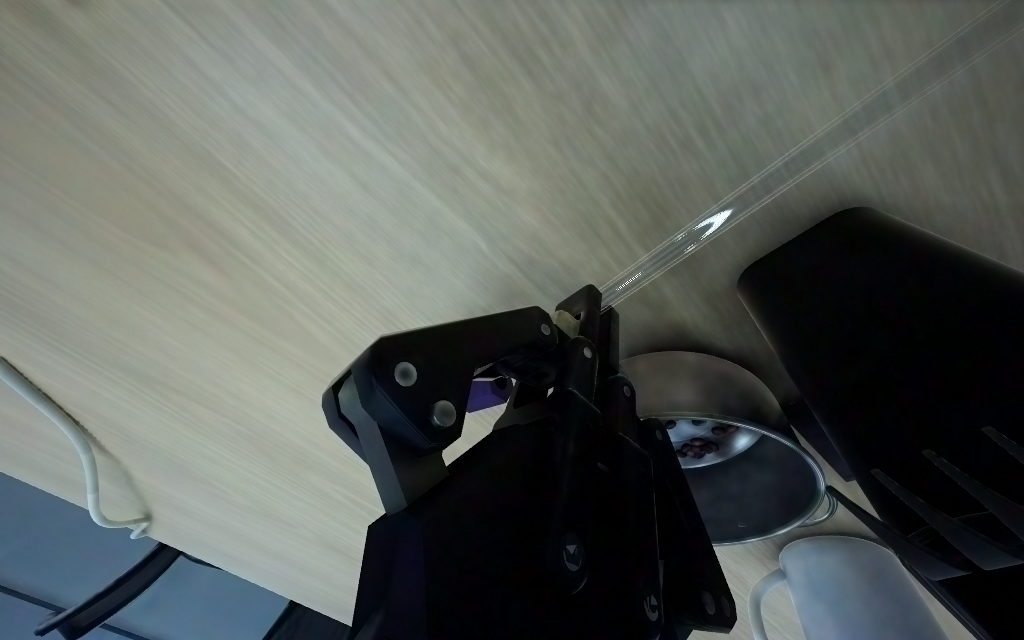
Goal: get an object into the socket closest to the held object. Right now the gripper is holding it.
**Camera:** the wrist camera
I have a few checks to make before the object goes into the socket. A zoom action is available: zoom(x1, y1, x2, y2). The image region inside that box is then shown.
zoom(450, 320, 550, 420)
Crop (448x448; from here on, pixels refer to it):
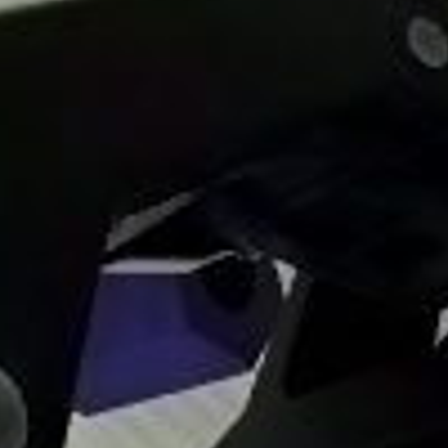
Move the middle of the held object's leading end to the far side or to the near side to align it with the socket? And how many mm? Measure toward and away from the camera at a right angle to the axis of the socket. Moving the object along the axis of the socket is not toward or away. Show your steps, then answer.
Leading end at (234,224), socket at (225,262)
Gap along the axis ≈ 2.0 mm
Pushed straight in, it lands at (220,228)
Its miss has a component of 5.2 px to the far side
Scale that way ≈ 4.67 px/mm
Offset = 5.2 / 4.67 = 1.1 mm
Answer: near side, 1.1 mm
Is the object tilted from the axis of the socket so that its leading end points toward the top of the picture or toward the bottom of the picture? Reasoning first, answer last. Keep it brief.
Leading end at (234,224)
10 mm back along its center line: (295,181)
If it were straight, that would be at (306,200)
The difference has a component of 21.1 px toward the top of the picture
At about 8.99 px/mm, that's 21.1 / 8.99 = 2.3 mm
Its rear end leans asin(2.3 / 10) = 13° that way, so its leading end points toward the bottom of the picture
Answer: down
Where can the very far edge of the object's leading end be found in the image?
(256,216)
